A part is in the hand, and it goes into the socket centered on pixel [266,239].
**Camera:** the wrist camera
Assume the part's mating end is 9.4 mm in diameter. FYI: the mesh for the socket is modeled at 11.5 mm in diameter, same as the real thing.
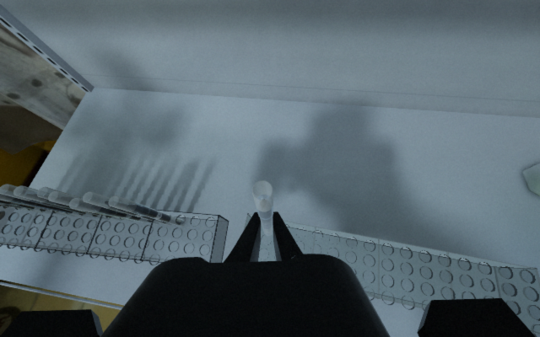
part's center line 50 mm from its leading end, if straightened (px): (262, 224)
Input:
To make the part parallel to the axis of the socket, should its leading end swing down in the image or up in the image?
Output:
up
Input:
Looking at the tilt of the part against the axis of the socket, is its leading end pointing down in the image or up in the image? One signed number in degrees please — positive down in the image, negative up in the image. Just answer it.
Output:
+2
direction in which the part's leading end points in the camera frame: [0.02, 0.42, 0.91]
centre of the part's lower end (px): (268, 231)
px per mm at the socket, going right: 0.9
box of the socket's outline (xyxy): [261, 234, 271, 245]
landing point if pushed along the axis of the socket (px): (270, 234)
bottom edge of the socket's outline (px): (266, 245)
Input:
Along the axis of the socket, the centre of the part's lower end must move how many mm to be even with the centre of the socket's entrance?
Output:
Unclear from nearly end-on: about 24 to 50 mm. A look from the side would settle it.
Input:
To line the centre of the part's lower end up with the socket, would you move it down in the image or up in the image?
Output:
down
